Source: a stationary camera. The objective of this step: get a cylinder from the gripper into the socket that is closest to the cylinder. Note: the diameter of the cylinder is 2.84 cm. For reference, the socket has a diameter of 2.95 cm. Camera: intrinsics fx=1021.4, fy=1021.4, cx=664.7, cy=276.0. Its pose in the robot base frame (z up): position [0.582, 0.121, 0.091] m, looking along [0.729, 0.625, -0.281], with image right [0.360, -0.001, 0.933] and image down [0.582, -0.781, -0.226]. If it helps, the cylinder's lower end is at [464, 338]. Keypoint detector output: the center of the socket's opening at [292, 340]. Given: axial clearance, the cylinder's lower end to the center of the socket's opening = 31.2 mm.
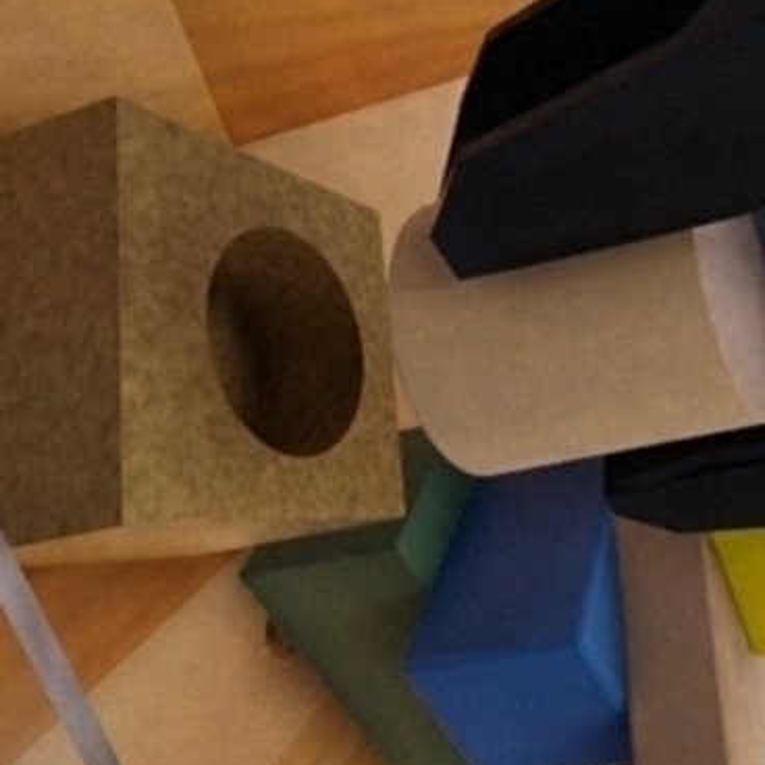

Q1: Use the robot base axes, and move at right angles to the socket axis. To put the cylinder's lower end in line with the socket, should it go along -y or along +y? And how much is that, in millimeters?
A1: +y, 13.1 mm
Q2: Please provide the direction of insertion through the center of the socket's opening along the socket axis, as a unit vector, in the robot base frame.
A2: [0.00, 0.00, -1.00]
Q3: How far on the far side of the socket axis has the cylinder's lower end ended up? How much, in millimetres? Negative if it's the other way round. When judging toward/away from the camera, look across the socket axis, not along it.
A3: -14.8
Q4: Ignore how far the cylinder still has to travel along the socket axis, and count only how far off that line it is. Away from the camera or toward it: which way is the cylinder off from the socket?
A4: toward
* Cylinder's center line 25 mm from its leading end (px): [692, 285]
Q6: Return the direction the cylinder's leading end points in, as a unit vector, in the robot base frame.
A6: [-0.01, 0.00, -1.00]
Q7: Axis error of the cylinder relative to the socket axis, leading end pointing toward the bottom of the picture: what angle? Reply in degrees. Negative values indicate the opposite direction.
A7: 0
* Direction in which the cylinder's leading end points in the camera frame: [-0.94, 0.22, 0.28]
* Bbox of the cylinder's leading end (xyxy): [385, 205, 527, 475]
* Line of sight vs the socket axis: 53°
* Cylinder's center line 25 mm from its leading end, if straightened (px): [692, 284]
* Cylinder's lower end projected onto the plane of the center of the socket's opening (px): [220, 396]
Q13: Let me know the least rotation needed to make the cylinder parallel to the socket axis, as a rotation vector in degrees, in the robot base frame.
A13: [0, 0, 0]
